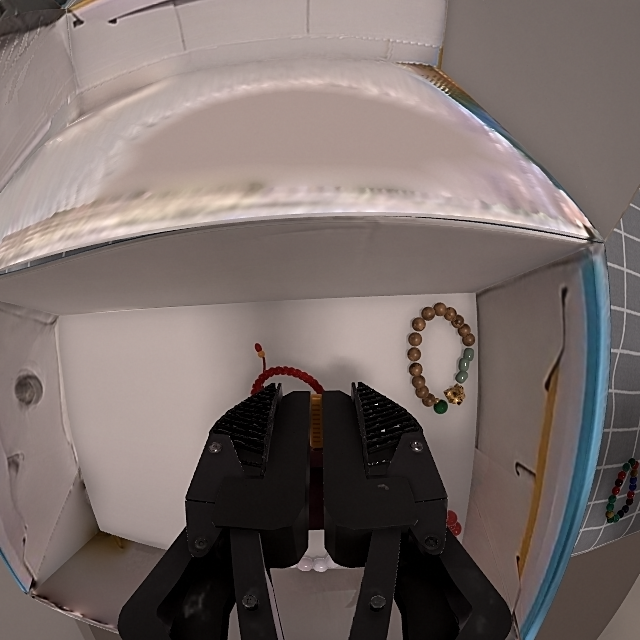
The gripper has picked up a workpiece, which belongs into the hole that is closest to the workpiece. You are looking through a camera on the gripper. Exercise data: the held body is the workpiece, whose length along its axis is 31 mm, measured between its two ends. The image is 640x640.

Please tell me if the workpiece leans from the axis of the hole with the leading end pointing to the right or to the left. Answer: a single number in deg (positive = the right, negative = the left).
-4
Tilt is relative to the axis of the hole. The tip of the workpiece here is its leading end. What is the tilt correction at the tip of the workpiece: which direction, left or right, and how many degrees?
Right, 4°
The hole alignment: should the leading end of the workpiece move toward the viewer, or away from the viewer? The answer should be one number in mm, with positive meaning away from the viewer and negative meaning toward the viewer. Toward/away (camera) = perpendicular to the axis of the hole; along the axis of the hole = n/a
-2
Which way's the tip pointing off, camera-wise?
Away from the camera.
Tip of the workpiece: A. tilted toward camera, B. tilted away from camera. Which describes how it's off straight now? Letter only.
B
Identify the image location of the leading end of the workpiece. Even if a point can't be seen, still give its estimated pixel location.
(317, 447)
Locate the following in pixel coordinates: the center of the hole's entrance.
(320, 449)
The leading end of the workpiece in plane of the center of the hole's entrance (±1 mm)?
Yes
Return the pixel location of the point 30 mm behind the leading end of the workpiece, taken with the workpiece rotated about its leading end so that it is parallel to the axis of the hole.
(311, 392)
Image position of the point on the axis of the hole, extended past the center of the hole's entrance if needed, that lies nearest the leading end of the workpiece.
(320, 447)
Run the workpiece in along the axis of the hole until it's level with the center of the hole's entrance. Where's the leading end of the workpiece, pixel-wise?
(317, 448)
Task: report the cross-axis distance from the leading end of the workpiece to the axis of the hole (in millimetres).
2 mm
